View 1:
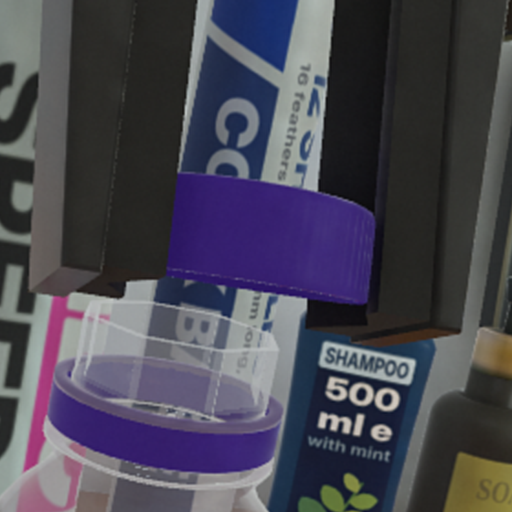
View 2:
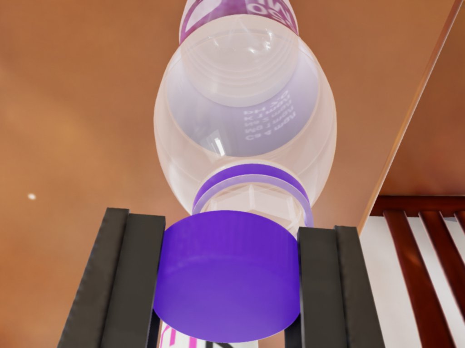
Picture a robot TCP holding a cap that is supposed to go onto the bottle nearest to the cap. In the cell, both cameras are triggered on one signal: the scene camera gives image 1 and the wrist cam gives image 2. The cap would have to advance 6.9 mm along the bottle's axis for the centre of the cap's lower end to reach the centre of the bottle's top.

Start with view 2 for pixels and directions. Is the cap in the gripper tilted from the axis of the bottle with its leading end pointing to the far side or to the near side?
Near side
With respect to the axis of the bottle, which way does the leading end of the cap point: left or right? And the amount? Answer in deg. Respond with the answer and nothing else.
3° right
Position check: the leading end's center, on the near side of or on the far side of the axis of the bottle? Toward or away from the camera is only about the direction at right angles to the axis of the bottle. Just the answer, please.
Near side
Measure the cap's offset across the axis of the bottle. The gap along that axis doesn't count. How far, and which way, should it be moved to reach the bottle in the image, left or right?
6 mm right
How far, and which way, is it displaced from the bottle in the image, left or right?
6 mm left
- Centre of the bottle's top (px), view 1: x=182, y=324
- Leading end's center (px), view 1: x=243, y=285
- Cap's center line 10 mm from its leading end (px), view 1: x=254, y=210
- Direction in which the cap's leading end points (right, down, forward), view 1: [-0.16, 0.99, -0.01]
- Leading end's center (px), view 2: x=228, y=260
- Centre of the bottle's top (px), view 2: x=253, y=251
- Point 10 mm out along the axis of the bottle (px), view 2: x=255, y=280
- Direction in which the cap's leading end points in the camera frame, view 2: [0.03, -0.67, 0.74]
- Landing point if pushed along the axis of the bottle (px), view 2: x=228, y=240
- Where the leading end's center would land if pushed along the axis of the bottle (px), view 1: x=232, y=335
